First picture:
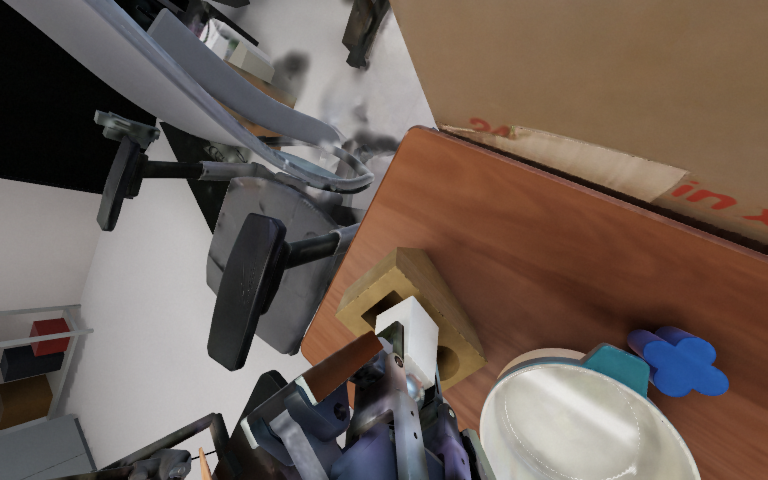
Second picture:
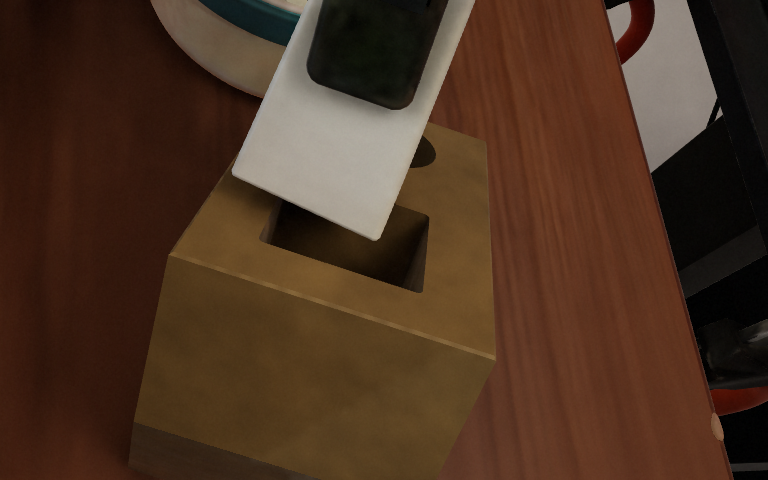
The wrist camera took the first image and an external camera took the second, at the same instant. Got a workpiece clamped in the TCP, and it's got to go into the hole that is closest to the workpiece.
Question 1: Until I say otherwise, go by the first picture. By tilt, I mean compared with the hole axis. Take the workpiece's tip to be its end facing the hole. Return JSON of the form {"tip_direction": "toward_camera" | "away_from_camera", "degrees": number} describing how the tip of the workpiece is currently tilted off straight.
{"tip_direction": "toward_camera", "degrees": 2.9}
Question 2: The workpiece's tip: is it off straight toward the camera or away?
Toward, by 2.9°.
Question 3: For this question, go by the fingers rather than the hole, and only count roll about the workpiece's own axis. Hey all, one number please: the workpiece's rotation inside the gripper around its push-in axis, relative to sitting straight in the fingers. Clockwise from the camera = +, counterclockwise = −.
5.3°
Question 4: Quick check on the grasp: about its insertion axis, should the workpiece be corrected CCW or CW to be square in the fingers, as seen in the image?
CCW
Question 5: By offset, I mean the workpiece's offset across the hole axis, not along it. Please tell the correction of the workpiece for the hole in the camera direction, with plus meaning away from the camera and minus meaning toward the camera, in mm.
+1 mm
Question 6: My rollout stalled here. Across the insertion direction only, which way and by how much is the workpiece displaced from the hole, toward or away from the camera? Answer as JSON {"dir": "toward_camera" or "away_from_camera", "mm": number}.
{"dir": "toward_camera", "mm": 1}
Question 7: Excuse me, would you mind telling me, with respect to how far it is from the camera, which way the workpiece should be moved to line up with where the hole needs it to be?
Farther from the camera
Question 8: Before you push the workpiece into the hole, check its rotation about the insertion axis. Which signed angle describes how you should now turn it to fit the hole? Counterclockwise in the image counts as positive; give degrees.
+5.5°
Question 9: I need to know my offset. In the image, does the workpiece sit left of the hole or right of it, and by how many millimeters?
Right of it, 12 mm
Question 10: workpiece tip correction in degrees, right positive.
-3.4
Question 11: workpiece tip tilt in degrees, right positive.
3.4
